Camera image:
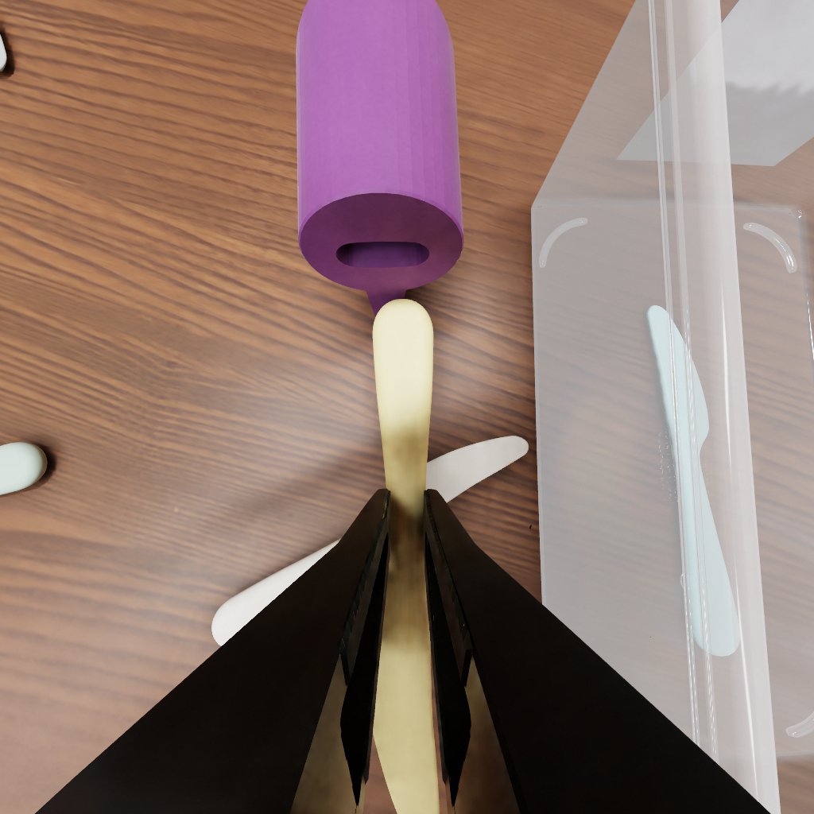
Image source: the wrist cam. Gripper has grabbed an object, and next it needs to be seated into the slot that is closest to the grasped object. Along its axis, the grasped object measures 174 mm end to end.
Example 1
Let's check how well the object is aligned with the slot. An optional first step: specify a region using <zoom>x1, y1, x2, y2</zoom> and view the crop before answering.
<zoom>220, 170, 600, 550</zoom>
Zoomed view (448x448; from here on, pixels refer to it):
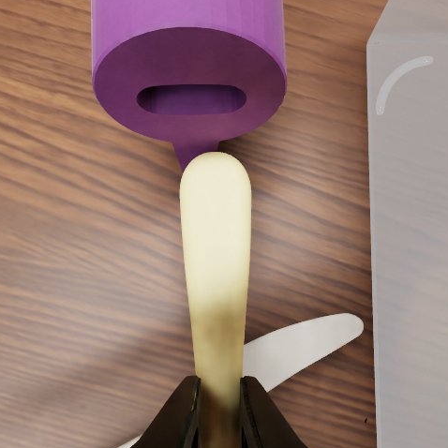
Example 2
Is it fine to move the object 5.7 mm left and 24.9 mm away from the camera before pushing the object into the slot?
No. That move goes the wrong way. Tilt the object's back end 3 deg away from the camera, pivoting on its leading end. Shift the object 5.7 mm left and 24.9 mm towards the camera. Then slide it straight in.
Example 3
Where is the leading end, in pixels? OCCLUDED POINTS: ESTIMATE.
(214, 153)
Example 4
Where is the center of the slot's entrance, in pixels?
(192, 100)
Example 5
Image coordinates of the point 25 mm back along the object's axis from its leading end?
(216, 230)
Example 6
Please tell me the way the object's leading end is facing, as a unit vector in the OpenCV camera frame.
[-0.03, -0.99, 0.12]
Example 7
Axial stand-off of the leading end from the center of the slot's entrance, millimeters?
2.2 mm
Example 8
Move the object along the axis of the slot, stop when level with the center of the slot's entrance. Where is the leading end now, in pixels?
(214, 146)
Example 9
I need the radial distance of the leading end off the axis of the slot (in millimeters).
25.5
